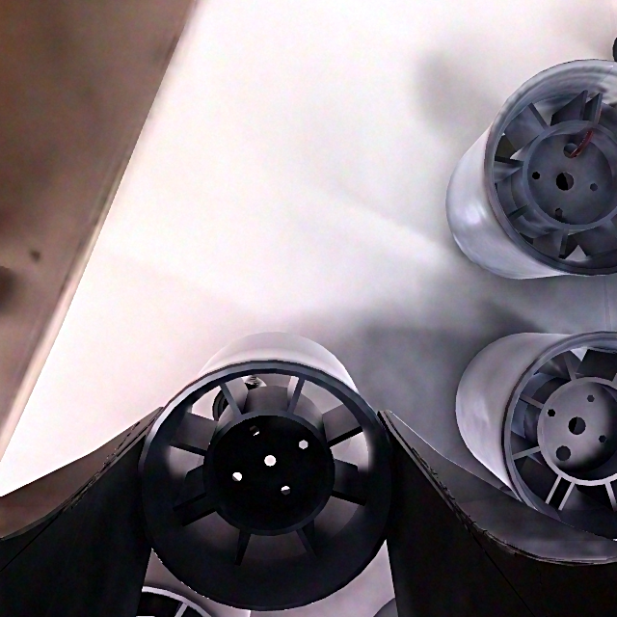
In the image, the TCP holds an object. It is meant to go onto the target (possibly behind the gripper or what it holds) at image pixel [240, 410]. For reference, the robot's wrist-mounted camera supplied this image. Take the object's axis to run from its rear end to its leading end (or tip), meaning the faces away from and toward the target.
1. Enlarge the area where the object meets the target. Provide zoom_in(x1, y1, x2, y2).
zoom_in(140, 290, 380, 530)
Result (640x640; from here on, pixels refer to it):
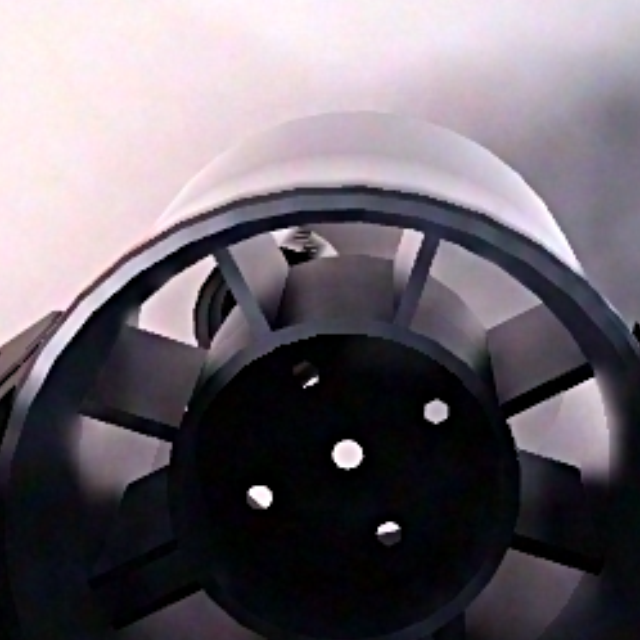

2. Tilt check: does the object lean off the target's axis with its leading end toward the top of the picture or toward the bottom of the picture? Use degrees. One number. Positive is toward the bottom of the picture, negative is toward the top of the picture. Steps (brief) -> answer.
Leading end at (357,336)
50 mm back along its center line: (340,533)
If it were straight, that would be at (330,464)
The difference has a component of 70.5 px toward the bottom of the picture
At about 12.45 px/mm, that's 70.5 / 12.45 = 5.7 mm
Its rear end leans asin(5.7 / 50) = 7° that way, so its leading end points toward the top of the picture
Answer: -7

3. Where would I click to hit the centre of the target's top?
(268,320)

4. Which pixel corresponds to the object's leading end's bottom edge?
(358,554)

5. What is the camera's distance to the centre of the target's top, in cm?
17.9 cm

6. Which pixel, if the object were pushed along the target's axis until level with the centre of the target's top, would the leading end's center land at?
(360,324)
